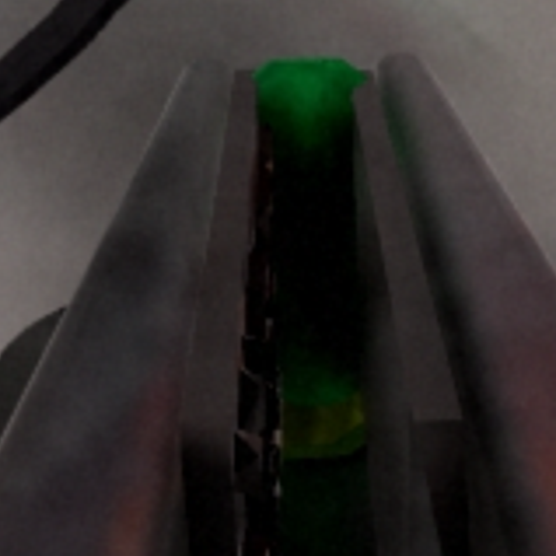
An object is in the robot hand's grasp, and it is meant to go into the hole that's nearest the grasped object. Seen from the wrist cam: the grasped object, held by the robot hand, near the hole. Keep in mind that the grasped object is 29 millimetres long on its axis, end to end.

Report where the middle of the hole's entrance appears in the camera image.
[273, 395]

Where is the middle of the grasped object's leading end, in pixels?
[316, 392]

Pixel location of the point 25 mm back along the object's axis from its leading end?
[307, 104]

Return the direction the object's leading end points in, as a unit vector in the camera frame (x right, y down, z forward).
[0.03, 0.98, 0.21]

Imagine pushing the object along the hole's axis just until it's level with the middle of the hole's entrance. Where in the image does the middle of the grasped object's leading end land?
[311, 419]

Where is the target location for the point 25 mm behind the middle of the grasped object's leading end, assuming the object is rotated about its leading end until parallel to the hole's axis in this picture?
[366, 115]

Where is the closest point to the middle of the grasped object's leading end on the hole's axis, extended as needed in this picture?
[278, 369]

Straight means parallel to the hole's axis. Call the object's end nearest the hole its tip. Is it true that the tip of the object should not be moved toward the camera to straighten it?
Yes

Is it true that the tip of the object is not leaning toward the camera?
No

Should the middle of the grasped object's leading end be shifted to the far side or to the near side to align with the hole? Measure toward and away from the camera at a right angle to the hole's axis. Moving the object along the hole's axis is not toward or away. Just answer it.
Far side

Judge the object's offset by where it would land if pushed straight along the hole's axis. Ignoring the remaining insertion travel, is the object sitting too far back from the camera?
No.

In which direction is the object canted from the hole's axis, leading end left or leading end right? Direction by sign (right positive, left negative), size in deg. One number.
11

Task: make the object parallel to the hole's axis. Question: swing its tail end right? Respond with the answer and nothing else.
Yes

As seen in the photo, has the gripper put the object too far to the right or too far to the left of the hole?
It has put it too far to the right.

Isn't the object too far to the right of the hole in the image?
Yes
